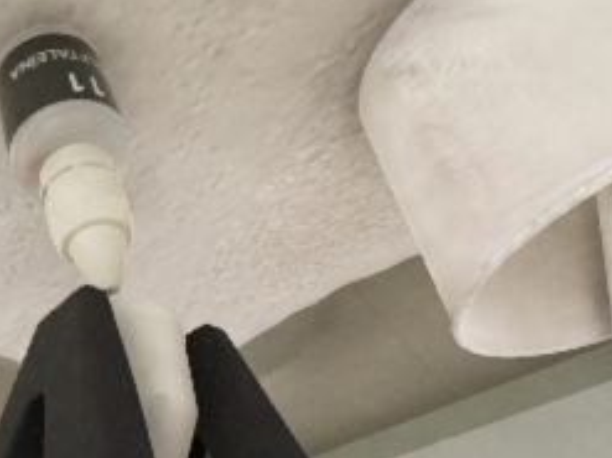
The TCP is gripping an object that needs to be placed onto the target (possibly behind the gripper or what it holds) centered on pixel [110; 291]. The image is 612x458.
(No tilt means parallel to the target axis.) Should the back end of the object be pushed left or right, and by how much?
Right, 6°
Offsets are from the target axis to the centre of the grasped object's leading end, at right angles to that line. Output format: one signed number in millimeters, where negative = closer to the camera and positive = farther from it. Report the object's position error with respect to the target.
5.4
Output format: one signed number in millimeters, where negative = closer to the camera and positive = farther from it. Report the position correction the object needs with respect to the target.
-5.4
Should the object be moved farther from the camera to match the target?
No
